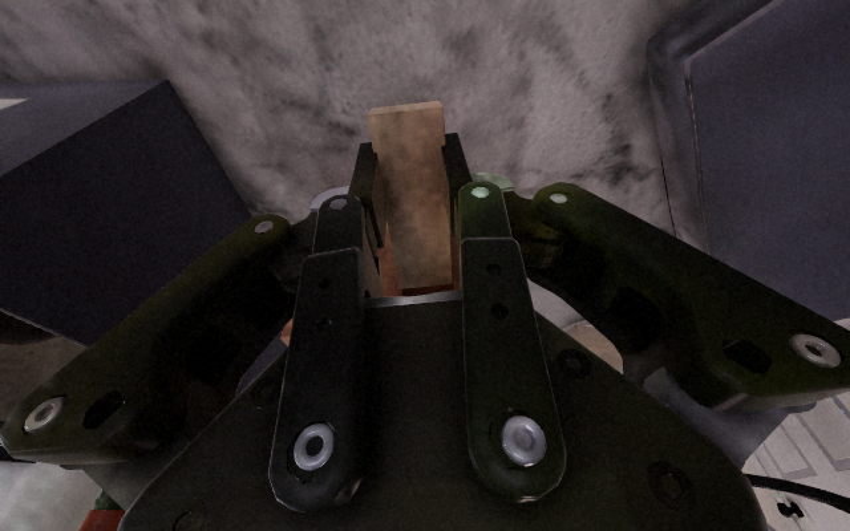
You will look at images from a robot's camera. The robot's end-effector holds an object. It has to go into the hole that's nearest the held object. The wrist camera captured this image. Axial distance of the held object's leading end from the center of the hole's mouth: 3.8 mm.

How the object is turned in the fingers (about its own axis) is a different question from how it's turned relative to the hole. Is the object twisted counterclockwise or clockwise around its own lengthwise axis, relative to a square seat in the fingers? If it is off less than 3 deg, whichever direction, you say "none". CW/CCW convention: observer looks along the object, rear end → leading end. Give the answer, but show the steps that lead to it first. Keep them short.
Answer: Across its leading end, its midline runs from (400, 280) to (450, 274)
Square in the fingers, that would run from (400, 279) to (450, 275)
So it's rolled about 1° counterclockwise
Answer: none
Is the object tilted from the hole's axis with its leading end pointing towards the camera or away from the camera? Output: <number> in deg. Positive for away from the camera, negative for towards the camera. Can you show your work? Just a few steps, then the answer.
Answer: If it were straight, the object would be seen about 39° from end-on
It's seen about 51° from end-on
Its rear end leans 51 - 39 = 12° away from the camera, so its leading end points towards the camera
Answer: -12
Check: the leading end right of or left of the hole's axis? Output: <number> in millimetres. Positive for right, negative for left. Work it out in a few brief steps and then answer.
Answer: Leading end at (425, 277), hole at (426, 284)
Gap along the axis ≈ 3.8 mm
Pushed straight in, it lands at (425, 282)
Its miss has a component of 0.6 px left
Scale that way ≈ 1.98 px/mm
Offset = 0.6 / 1.98 = 0.3 mm
Answer: -0.3
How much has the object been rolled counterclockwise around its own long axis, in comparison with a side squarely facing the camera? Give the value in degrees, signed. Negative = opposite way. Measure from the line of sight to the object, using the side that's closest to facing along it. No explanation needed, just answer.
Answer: -2
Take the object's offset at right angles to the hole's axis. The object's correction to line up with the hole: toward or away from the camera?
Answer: Toward
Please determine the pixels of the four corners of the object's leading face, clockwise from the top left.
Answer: (400, 271), (449, 266), (452, 284), (399, 289)
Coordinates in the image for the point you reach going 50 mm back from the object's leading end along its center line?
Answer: (413, 179)
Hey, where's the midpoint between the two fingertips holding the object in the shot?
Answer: (412, 162)
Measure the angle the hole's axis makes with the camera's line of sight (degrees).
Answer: 37 deg
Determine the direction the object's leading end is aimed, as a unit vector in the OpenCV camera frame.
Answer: [0.09, 0.80, 0.59]
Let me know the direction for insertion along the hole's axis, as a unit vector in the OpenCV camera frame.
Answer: [0.08, 0.65, 0.76]
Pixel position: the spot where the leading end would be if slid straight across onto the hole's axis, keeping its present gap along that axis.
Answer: (426, 280)
